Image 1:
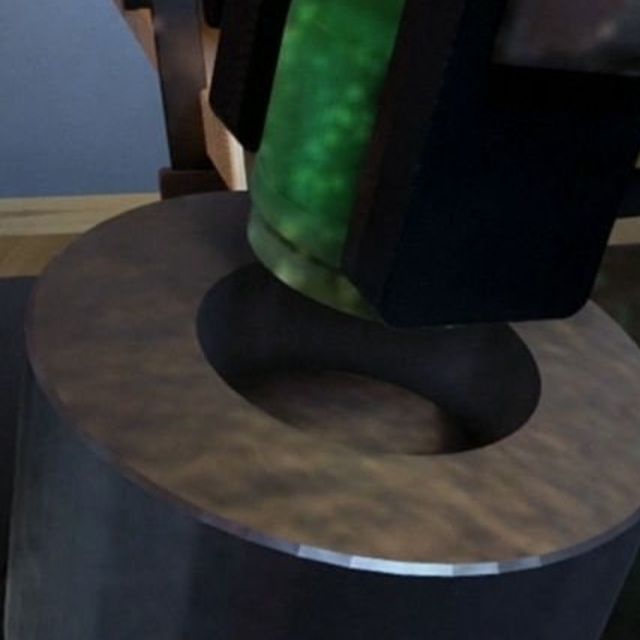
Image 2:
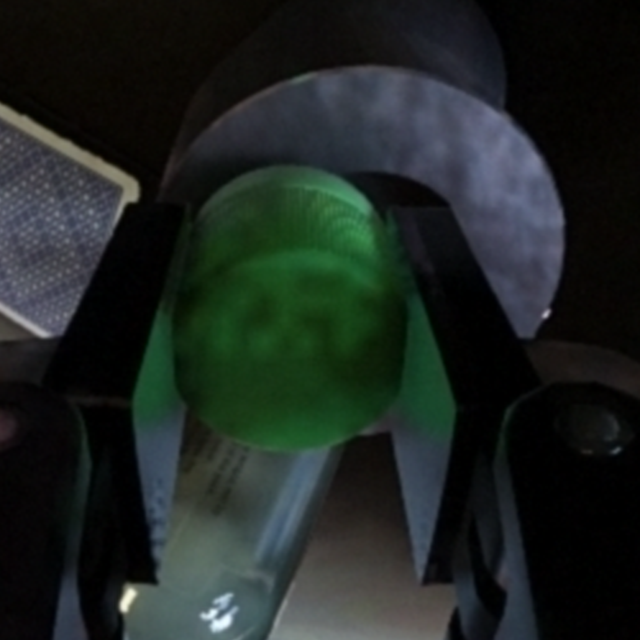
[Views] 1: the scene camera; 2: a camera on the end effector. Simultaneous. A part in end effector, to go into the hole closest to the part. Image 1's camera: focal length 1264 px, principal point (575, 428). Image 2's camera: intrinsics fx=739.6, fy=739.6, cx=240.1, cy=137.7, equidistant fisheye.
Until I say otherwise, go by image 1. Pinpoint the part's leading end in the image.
(380, 257)
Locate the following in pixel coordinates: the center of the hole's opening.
(375, 345)
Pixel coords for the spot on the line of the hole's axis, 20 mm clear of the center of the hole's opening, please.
(426, 141)
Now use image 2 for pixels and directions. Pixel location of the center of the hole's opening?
(360, 279)
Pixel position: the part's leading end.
(287, 258)
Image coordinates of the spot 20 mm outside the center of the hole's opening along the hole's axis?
(380, 372)
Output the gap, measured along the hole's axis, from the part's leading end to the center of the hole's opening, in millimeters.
2.9
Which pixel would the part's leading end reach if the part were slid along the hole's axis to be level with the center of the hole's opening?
(287, 247)
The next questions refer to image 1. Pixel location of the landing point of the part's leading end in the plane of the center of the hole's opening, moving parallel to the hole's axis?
(374, 283)
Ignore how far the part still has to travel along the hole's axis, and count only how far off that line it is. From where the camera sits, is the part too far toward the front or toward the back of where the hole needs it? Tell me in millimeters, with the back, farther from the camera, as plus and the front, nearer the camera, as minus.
+10.9 mm
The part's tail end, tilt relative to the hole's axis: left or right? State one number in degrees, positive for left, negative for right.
-1
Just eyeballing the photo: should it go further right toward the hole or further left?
It should go further right.
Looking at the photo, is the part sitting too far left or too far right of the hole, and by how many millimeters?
Too far left, 1.4 mm
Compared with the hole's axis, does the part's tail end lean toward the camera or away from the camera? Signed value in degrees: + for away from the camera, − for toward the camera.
1
